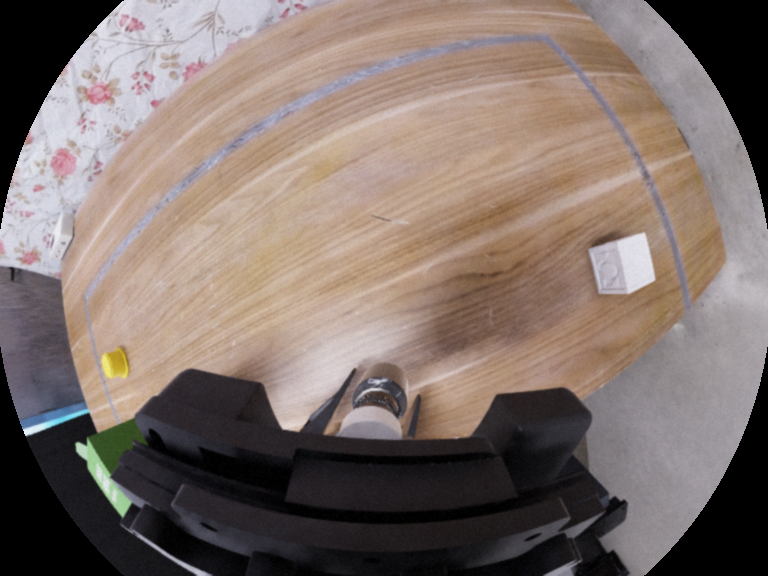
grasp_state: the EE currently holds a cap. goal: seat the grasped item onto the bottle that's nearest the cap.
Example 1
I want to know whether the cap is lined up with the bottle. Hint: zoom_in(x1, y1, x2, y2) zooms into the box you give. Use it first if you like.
zoom_in(300, 360, 420, 480)
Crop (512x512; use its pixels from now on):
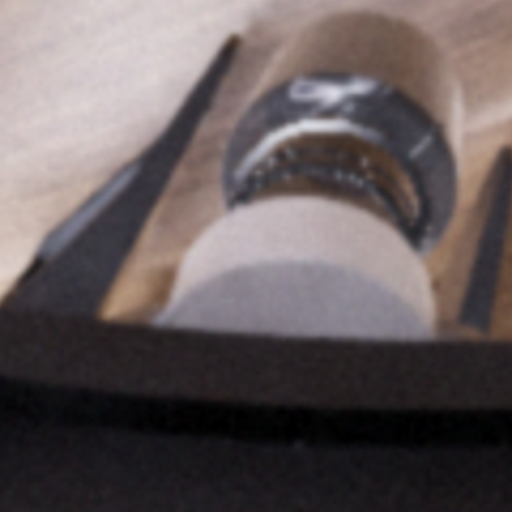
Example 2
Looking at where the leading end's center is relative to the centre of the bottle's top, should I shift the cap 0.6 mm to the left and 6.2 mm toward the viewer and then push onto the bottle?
Not yet. That move goes the wrong way. Swing the cap's rear end 5° to the left, pivoting on its leading end. Shift the cap 0.6 mm to the left and 6.2 mm away from the viewer. Then slide it straight on.
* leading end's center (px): [303, 308]
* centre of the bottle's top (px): [317, 251]
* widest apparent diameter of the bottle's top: 195 px
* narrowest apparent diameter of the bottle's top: 164 px
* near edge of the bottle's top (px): [342, 168]
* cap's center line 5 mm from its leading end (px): [301, 325]
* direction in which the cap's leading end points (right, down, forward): [0.01, 0.00, 1.00]
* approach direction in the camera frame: [0.10, 0.02, 0.99]
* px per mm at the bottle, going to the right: 5.9
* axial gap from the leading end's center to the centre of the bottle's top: 30.1 mm
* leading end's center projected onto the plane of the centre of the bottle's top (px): [329, 222]
